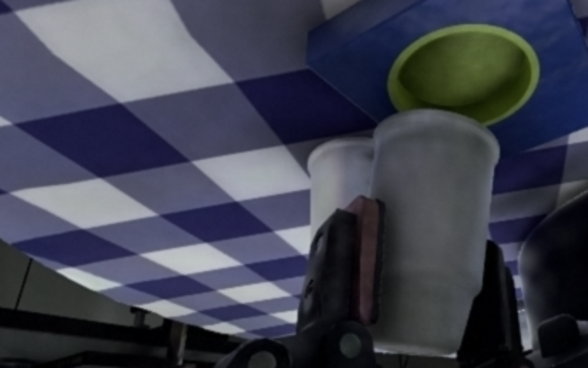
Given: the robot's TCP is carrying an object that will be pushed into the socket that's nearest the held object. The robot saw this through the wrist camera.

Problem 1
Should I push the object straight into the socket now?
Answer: No. Swing the object's back end 12 degrees to the right, pivoting on its leading end. Shift the object 12.8 mm to the right and 14.5 mm toward the viewer. Then guide it straight in.

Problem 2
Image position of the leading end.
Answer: [436, 147]

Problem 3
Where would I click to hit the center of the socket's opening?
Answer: [464, 85]

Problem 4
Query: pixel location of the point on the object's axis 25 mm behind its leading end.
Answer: [428, 209]

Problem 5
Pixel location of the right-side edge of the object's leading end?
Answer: [499, 149]

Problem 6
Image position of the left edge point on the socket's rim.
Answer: [396, 94]

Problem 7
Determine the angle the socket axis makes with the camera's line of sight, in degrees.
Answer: 48 degrees

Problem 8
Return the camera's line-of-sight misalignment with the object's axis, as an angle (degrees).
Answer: 58 degrees

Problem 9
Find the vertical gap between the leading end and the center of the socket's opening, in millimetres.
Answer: 14.2 mm

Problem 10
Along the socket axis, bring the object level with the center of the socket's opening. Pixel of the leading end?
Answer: [433, 116]

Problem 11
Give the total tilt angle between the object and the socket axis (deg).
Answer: 12 degrees
